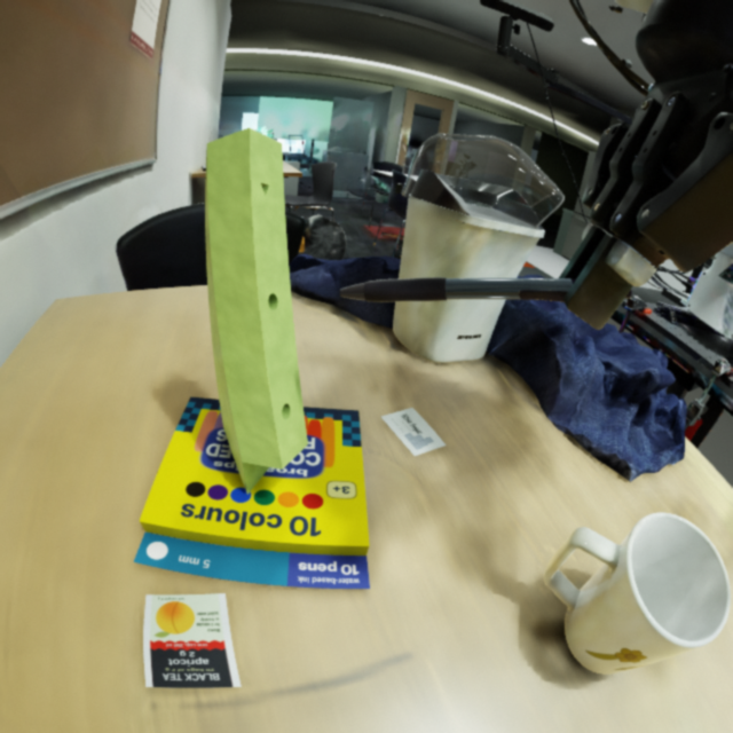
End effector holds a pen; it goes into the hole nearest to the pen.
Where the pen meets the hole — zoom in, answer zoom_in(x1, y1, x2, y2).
zoom_in(220, 220, 410, 410)
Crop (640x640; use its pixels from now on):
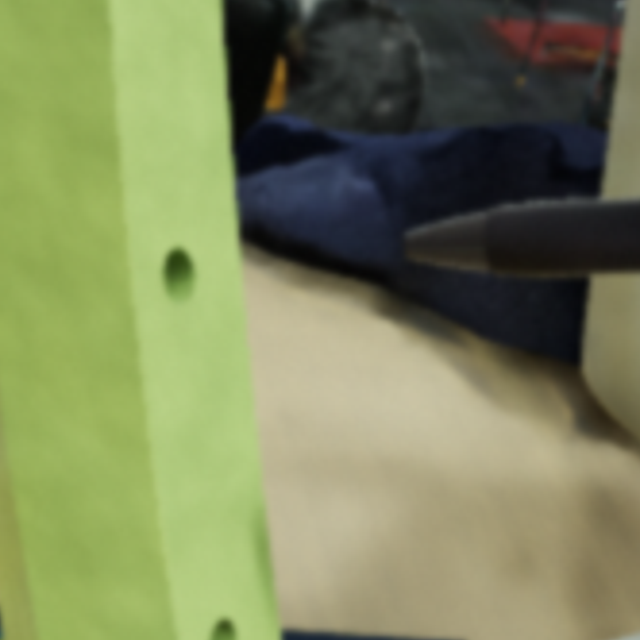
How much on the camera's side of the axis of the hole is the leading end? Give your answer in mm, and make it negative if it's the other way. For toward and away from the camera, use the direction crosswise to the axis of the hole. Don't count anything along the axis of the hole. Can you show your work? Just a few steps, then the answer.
Leading end at (406, 245), hole at (179, 276)
Gap along the axis ≈ 41.7 mm
Pushed straight in, it lands at (173, 261)
Its miss has a component of 4.7 px closer to the camera
Scale that way ≈ 3.28 px/mm
Offset = 4.7 / 3.28 = 1.4 mm
Final answer: +1.4
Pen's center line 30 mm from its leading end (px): (601, 237)
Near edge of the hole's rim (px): (163, 277)
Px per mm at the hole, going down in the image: 6.0
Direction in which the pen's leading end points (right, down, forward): [-0.95, -0.02, 0.32]
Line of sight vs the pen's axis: 67°
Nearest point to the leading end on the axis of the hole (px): (410, 262)
